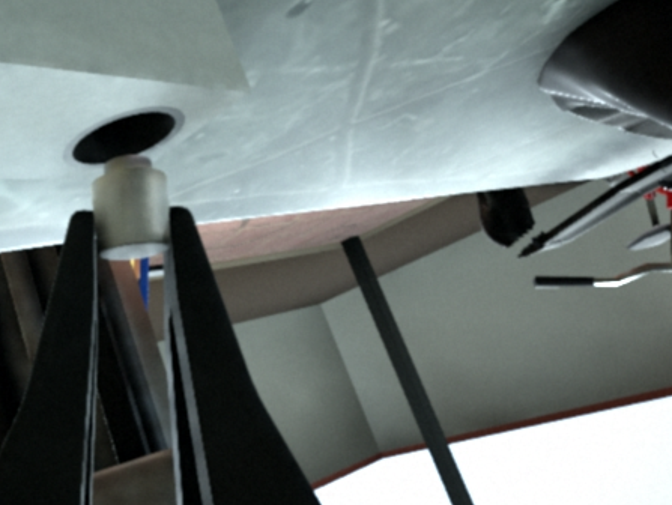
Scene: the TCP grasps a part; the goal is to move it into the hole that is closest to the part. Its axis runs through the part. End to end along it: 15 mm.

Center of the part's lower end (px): (126, 162)
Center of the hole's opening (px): (124, 139)
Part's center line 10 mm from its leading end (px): (134, 222)
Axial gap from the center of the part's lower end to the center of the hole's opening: 1.3 mm
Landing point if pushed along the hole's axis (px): (124, 155)

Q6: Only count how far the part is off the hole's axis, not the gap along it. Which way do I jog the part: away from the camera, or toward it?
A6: toward

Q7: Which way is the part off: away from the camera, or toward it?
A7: away

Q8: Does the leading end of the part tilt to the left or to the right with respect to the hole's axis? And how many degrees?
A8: Right, 11 deg

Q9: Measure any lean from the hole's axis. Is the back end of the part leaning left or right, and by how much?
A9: Left, 11°
